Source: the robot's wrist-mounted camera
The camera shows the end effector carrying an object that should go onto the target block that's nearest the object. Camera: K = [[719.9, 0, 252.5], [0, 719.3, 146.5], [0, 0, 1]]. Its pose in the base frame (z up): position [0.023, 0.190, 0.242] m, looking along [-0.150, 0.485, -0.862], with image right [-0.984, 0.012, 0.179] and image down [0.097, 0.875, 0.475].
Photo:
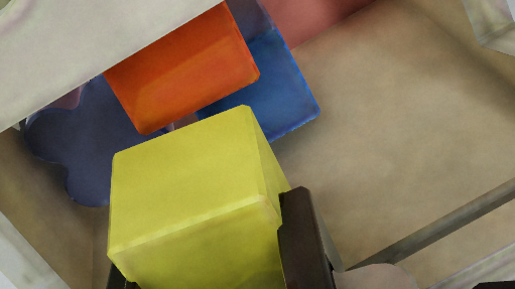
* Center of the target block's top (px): x=251, y=99
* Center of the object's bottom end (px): x=207, y=177
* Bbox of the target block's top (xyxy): [173, 24, 324, 167]
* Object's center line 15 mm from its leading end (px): x=213, y=227
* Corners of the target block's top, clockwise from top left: x=173, y=82, x=276, y=24, x=324, y=115, x=228, y=167
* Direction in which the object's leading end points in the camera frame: [-0.11, -0.62, 0.77]
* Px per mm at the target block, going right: 3.9
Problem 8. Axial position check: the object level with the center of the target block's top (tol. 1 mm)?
No
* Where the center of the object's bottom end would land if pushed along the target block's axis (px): x=190, y=105
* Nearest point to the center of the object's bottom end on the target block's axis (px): x=281, y=169
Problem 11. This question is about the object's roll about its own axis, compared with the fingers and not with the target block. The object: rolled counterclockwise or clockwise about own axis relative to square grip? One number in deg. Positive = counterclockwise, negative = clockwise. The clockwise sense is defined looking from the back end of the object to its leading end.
-1
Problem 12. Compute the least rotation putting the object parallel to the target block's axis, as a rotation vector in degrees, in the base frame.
[10, -4, 0]
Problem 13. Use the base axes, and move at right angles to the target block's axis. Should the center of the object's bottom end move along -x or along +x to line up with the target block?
-x
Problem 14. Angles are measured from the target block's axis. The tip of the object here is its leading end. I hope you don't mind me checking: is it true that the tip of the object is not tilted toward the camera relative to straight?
No
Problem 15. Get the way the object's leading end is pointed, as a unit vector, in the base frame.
[-0.06, -0.17, -0.98]
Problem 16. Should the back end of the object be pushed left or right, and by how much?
Right, 6°
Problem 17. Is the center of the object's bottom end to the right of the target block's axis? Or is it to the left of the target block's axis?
Left
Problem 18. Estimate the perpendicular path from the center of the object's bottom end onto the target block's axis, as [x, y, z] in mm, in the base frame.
[-15.9, -0.1, 0.0]
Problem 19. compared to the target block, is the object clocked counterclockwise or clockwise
clockwise
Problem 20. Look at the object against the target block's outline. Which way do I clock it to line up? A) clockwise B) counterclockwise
B
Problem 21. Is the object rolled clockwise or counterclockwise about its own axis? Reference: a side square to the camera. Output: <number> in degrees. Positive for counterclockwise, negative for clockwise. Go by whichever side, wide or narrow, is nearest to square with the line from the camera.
+19
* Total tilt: 11 degrees
